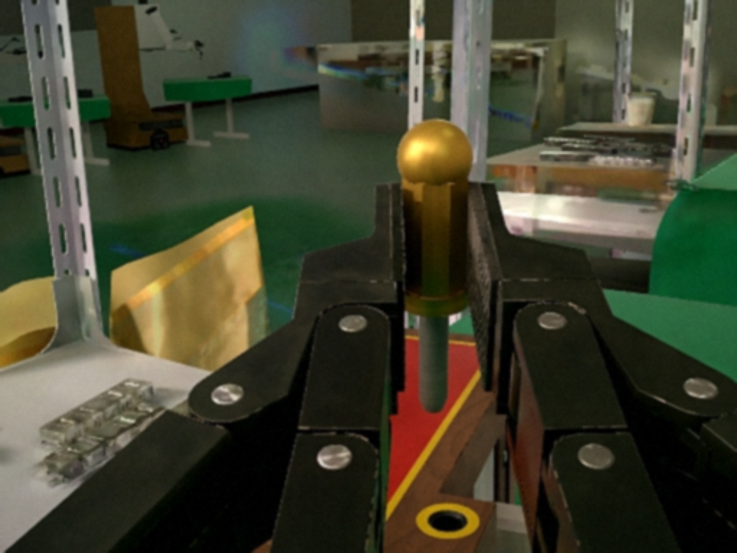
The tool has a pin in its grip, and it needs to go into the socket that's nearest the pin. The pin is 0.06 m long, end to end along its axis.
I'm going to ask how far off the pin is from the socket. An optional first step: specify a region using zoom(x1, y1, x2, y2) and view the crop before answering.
zoom(240, 173, 620, 553)
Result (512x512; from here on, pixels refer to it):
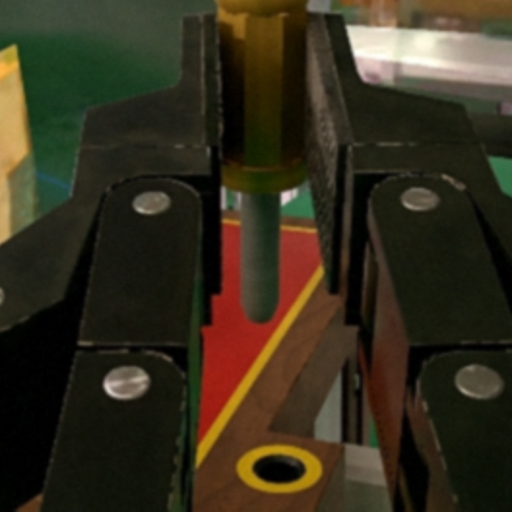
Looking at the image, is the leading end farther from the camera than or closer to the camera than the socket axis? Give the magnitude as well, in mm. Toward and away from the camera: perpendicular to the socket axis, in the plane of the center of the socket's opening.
farther, 5.8 mm
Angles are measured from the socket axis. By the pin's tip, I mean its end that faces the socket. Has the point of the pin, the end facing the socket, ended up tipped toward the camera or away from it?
Away from it
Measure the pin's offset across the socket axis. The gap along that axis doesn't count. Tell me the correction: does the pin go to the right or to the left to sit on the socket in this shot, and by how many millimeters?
To the right, 2.7 millimeters
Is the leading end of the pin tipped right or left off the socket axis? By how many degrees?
left, 1°
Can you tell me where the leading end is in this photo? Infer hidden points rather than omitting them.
(259, 318)
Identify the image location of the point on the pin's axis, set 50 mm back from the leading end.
(262, 1)
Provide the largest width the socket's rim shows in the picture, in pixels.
47 px
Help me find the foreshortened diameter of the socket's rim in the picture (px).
26 px
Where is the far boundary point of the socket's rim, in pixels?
(278, 455)
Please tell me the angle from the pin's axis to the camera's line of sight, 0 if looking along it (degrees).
59°
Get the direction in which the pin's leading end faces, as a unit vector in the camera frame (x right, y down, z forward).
[0.02, 0.92, 0.38]
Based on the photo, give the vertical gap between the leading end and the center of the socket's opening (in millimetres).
22.6 mm
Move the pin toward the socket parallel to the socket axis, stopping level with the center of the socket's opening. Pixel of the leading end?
(261, 447)
